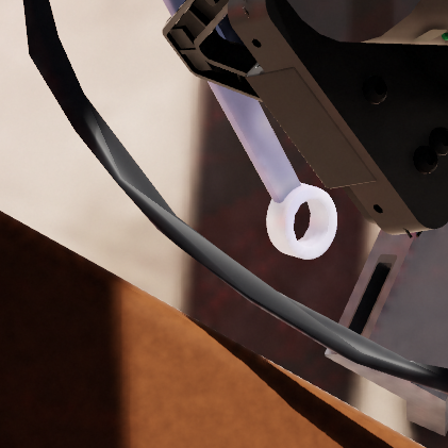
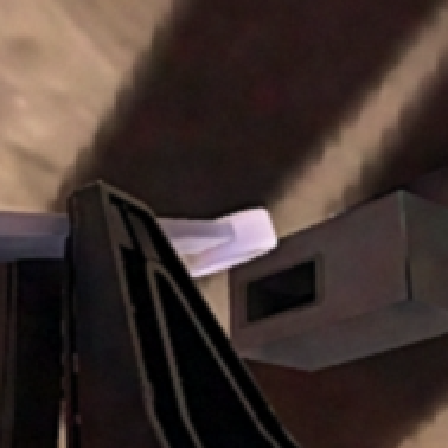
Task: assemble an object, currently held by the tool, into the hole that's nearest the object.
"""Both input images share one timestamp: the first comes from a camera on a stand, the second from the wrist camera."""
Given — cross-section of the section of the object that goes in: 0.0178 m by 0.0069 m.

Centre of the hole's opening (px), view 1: (369, 298)
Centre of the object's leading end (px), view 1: (317, 249)
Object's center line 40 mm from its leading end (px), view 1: (248, 119)
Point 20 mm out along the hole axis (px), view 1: (300, 260)
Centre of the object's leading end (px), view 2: (243, 242)
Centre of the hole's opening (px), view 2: (279, 292)
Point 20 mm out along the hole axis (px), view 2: (203, 271)
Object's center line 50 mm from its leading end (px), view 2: (123, 245)
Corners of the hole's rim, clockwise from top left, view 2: (245, 283), (314, 258), (317, 300), (246, 323)
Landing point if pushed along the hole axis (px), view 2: (299, 259)
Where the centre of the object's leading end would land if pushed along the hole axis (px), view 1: (369, 277)

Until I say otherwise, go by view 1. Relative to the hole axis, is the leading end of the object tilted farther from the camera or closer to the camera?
Farther

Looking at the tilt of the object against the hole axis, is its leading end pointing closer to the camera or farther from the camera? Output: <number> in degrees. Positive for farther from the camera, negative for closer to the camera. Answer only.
15

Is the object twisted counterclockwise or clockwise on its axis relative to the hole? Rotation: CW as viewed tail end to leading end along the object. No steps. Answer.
Counterclockwise

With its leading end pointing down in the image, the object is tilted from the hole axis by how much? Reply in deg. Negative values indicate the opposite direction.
27

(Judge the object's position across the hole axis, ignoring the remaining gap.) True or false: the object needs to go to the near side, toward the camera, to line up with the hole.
True

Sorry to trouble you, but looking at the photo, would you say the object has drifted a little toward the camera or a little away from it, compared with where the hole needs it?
away

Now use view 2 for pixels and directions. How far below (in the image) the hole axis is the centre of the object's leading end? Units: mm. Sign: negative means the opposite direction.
-7
